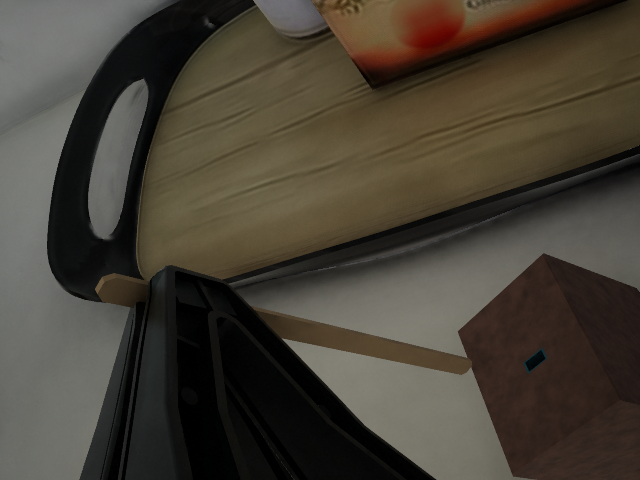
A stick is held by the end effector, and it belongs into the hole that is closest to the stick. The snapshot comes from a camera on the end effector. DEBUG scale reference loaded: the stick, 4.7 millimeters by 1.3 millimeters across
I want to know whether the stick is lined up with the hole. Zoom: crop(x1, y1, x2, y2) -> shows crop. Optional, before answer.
crop(380, 220, 640, 480)
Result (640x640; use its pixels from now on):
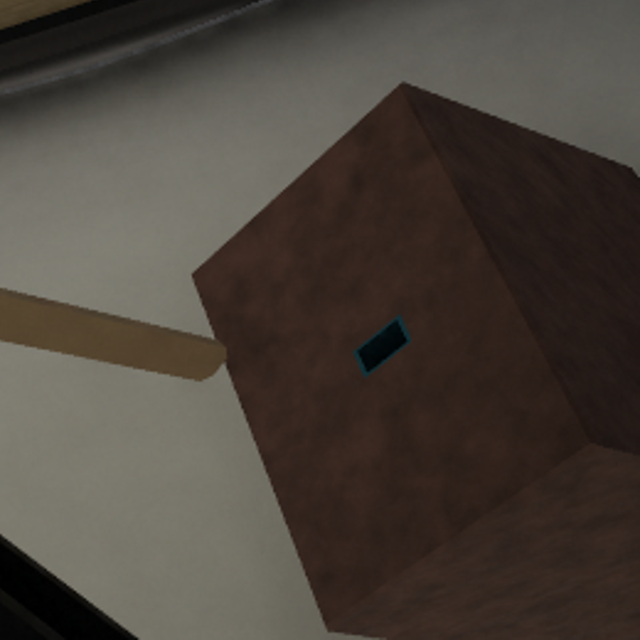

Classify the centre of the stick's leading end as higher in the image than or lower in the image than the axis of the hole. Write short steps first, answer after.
Leading end at [216, 362], hole at [382, 346]
Gap along the axis ≈ 20.3 mm
Pushed straight in, it lands at [347, 393]
Its miss has a component of 54.1 px toward the bottom of the picture
Scale that way ≈ 8.93 px/mm
Offset = 54.1 / 8.93 = 6.1 mm
Final answer: lower

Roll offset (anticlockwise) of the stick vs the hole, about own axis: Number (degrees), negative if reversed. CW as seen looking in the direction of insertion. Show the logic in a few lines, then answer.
Across its leading end, its midline runs from [203, 379] to [229, 345]
Matched to the hole, that would run from [200, 373] to [233, 350]
So it's rolled about 18° anticlockwise
Final answer: +18

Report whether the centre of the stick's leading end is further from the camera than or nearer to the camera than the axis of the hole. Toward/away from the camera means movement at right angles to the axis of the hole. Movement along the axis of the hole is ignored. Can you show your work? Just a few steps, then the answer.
Leading end at [216, 362], hole at [382, 346]
Gap along the axis ≈ 20.3 mm
Pushed straight in, it lands at [347, 393]
Its miss has a component of 24.0 px further from the camera
Scale that way ≈ 6.93 px/mm
Offset = 24.0 / 6.93 = 3.5 mm
Final answer: further

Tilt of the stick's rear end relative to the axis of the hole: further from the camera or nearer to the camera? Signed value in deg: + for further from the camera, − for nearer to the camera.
-16

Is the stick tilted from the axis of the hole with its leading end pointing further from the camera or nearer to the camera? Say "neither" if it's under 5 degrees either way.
further

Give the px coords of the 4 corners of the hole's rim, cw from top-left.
[357, 351], [396, 319], [407, 341], [367, 373]

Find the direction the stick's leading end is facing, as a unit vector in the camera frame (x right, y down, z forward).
[0.67, 0.24, 0.70]

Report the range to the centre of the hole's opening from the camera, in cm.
20.2 cm

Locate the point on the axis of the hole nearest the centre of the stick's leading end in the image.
[251, 312]

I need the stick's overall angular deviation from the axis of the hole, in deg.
16 degrees
